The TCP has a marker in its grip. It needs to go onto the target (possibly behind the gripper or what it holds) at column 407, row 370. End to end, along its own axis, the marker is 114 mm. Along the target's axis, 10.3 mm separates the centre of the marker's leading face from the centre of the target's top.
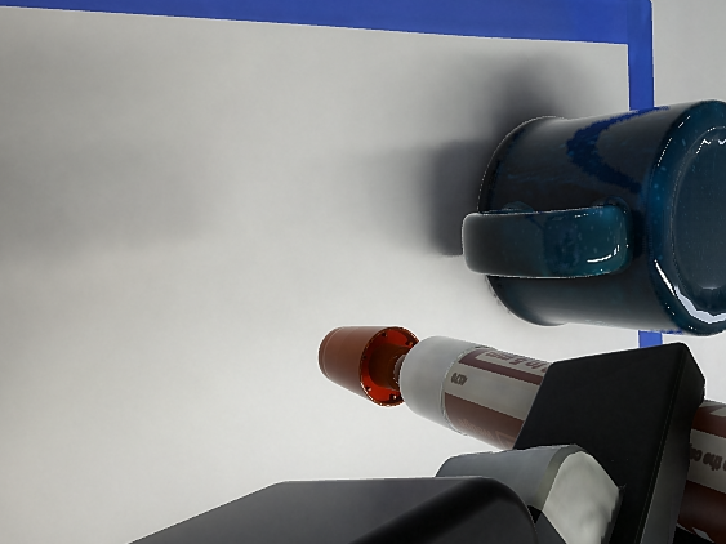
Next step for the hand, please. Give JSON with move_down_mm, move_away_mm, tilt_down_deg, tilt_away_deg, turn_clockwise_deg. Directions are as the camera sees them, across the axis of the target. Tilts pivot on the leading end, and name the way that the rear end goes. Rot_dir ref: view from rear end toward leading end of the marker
{"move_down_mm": 0.0, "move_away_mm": 0.3, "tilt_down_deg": -3, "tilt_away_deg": 7, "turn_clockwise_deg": 0}

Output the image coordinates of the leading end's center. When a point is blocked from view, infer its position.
[435, 376]

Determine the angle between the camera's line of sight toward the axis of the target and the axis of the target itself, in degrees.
38°

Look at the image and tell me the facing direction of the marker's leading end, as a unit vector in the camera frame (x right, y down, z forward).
[-0.49, -0.10, 0.87]

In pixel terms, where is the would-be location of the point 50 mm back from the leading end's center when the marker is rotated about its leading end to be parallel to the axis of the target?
[634, 423]

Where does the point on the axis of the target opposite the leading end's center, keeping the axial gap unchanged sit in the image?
[436, 376]

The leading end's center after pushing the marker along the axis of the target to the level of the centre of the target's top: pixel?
[406, 370]
